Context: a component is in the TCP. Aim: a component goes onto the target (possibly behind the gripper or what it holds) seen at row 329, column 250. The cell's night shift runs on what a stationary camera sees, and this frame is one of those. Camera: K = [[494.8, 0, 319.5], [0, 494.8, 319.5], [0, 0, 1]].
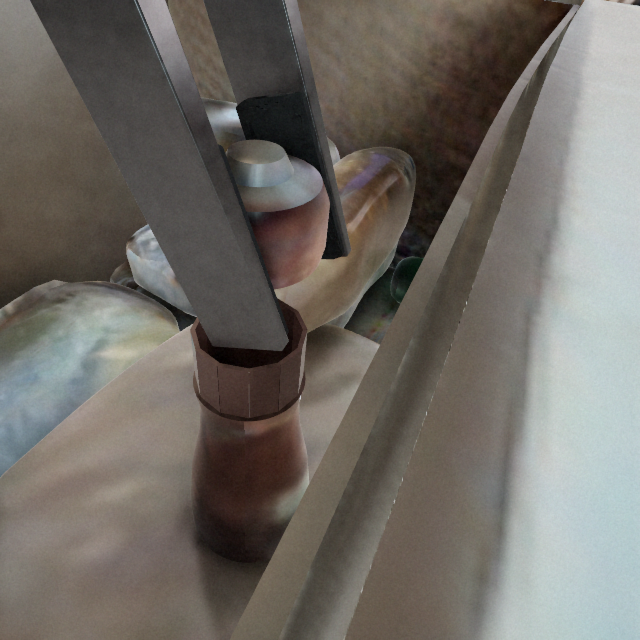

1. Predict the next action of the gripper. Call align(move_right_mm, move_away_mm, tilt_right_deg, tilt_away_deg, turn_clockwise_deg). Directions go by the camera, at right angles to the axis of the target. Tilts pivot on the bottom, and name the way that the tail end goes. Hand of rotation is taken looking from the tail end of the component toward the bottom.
align(-2.2, -14.5, 1, 1, 0)
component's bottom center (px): (257, 250)
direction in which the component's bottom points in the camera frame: [-0.08, 0.74, 0.67]
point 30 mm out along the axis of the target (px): (249, 244)
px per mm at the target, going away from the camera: 2.2
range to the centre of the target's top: 15.0 cm
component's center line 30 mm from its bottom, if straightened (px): (257, 152)
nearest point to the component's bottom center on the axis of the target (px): (249, 279)
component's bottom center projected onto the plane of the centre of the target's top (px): (257, 299)
